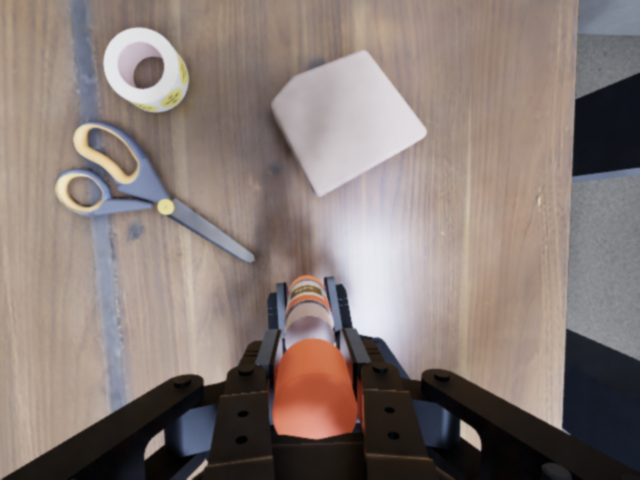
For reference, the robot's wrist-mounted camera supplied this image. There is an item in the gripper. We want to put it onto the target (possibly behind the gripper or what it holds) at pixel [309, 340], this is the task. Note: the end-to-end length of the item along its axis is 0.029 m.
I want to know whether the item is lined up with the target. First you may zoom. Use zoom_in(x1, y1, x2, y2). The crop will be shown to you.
zoom_in(230, 270, 390, 430)
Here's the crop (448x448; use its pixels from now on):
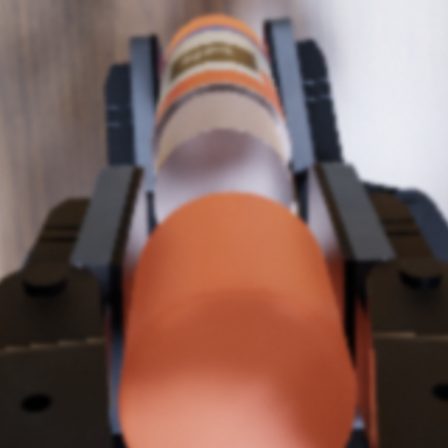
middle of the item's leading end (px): (231, 285)
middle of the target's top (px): (223, 197)
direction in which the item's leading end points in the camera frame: [-0.05, -0.08, 1.00]
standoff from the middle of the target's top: 28.5 mm
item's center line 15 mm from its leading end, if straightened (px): (234, 341)
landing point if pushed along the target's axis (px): (226, 207)
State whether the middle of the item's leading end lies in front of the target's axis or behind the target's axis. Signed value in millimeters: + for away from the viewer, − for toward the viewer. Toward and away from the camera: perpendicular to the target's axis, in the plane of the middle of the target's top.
1.7
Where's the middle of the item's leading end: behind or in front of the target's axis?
behind
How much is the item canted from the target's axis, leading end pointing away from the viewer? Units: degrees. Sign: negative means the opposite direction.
0
